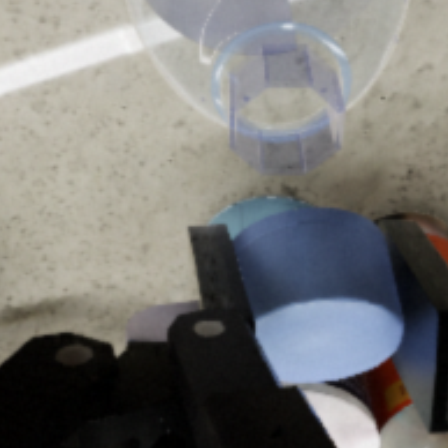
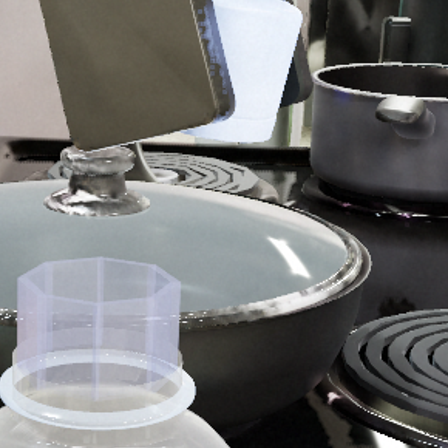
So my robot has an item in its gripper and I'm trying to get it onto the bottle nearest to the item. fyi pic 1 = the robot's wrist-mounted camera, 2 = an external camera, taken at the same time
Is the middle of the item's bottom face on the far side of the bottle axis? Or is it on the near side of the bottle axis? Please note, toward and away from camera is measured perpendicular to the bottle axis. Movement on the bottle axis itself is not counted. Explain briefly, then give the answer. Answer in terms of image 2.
Image 2: leading end at [170, 109], bottle at [99, 279]
Image 1: leading end at [304, 256], bottle at [286, 129]
Let g be the gap along the axis, d the offset away from image 2's camera, and s the offset to the right in image 2
s ≈ 10.0 mm
In image 2 it looks 24.9 mm out along the axis: 0.95 g + 0.3 d - 0.01 s = 24.9
In image 1 it looks 0.3 mm across the axis (right is positive): 0.98 d + 0.22 s = 0.3
Solving: g = 26.9 mm, d = -1.9 mm
=> near side
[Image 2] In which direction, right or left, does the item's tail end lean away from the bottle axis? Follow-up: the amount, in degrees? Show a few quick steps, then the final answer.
Leading end at [170, 109]
10 mm back along its center line: [188, 43]
If it were straight, that would be at [172, 40]
The difference has a component of 15.2 px right
At about 6.98 px/mm, that's 15.2 / 6.98 = 2.2 mm
Its tail end leans asin(2.2 / 10) = 13° that way, so its leading end points left
=> 13° right
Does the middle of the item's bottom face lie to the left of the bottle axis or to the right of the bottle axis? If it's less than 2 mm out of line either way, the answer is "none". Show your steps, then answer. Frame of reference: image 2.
Leading end at [170, 109], bottle at [99, 279]
Gap along the axis ≈ 26.8 mm
Pushed straight on, it lands at [164, 285]
Its miss has a component of 65.5 px right
Scale that way ≈ 6.58 px/mm
Offset = 65.5 / 6.58 = 10.0 mm
=> right
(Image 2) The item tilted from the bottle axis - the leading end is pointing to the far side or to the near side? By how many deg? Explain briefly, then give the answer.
If it were straight, the item would be seen about 80° from end-on
It's seen about 79° from end-on
Its tail end leans 80 - 79 = 1° to the near side, so its leading end points to the far side
=> 1° to the far side
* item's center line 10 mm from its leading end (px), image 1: [312, 302]
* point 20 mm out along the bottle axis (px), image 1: [294, 191]
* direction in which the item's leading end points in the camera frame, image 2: [-0.24, 0.93, 0.30]
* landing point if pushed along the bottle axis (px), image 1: [293, 168]
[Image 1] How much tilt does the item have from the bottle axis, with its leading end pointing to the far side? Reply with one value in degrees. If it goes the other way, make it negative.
-13
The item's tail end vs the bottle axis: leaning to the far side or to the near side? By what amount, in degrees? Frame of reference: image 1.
13° to the far side
